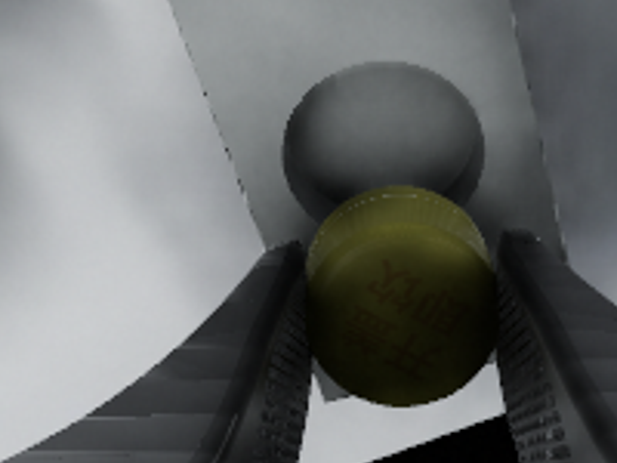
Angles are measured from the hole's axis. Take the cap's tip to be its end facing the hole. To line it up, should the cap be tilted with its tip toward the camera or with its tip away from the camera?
Tilt it 10° with its tip toward the camera.

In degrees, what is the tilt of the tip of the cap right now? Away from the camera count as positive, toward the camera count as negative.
+10°

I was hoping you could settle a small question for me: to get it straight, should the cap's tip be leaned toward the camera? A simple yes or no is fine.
Yes

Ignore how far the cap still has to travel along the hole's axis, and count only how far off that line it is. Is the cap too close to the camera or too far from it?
Too far

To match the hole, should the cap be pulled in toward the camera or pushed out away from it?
Pulled in
